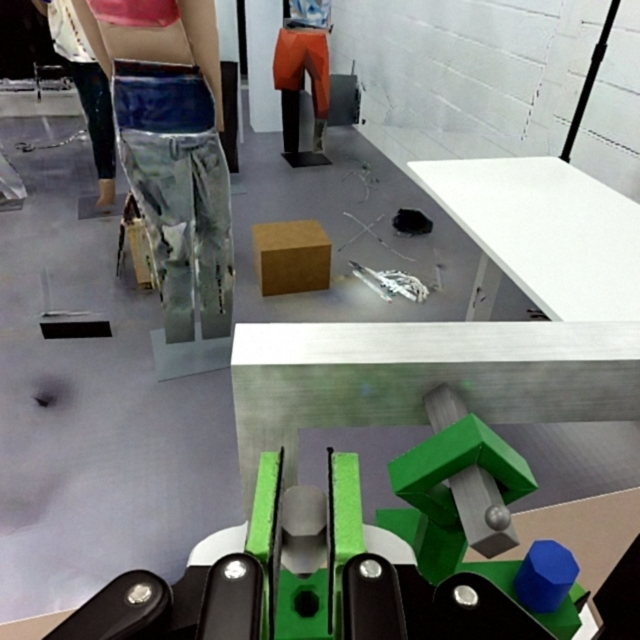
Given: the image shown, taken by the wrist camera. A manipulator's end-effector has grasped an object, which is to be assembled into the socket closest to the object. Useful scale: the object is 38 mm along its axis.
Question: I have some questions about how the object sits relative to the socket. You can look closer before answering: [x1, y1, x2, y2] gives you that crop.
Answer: [210, 500, 350, 640]
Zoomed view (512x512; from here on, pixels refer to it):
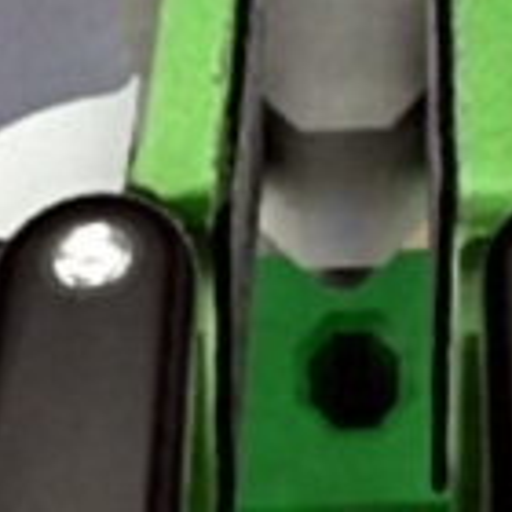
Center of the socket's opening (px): (355, 371)
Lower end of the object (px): (340, 273)
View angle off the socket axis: 25°
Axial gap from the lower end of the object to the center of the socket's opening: 21.5 mm
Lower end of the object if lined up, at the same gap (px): (360, 256)
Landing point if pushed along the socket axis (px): (336, 388)
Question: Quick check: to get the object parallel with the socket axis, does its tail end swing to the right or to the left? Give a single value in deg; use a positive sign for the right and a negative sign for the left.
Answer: +1
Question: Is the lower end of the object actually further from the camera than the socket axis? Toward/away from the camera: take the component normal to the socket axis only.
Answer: No
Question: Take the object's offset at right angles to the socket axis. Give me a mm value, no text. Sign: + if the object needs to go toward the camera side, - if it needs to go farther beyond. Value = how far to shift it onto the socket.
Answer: -1.6
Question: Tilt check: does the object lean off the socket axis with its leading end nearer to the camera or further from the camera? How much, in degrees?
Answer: Further, 2°
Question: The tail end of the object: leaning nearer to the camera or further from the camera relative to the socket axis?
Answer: Nearer
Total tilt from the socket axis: 2°
